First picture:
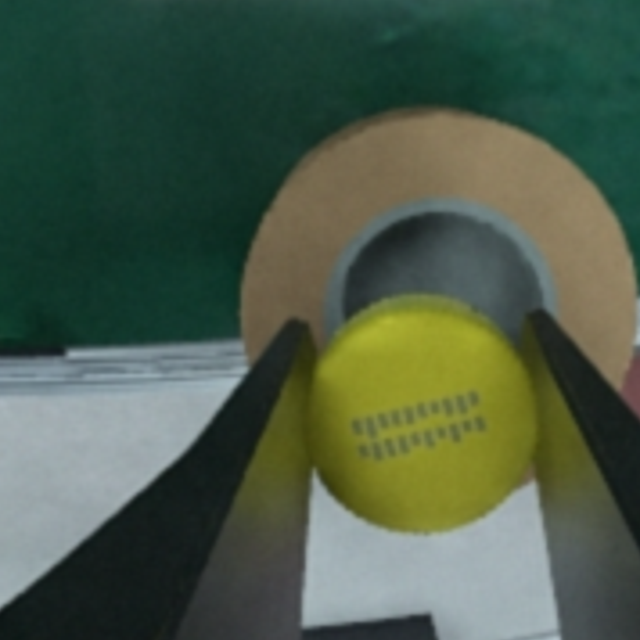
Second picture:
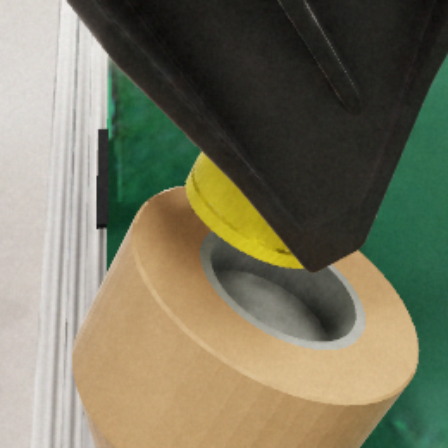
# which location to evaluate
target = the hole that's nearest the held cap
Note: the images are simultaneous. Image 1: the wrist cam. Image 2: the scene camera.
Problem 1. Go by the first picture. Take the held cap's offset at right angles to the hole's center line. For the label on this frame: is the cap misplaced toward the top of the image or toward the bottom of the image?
Bottom
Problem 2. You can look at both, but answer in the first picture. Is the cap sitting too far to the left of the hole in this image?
Yes
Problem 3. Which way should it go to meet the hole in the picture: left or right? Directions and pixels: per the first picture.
Right
